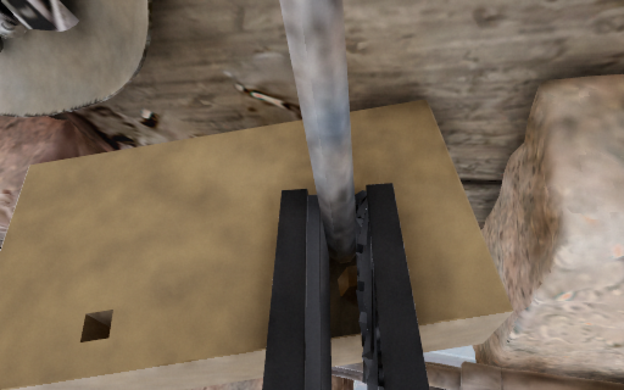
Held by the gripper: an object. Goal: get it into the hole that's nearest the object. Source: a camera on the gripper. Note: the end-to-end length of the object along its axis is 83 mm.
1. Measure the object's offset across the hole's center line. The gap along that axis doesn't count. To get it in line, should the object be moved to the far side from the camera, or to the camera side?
To the camera side, 8.7 mm.
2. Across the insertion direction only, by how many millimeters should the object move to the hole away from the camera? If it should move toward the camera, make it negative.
-8.7 mm
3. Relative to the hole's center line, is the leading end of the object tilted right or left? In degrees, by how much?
1 degree right
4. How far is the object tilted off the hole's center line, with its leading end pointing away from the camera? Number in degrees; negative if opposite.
-1
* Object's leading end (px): [343, 251]
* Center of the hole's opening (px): [359, 284]
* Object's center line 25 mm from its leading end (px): [337, 205]
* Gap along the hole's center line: 4.5 mm
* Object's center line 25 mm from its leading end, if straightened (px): [338, 206]
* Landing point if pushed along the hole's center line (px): [343, 257]
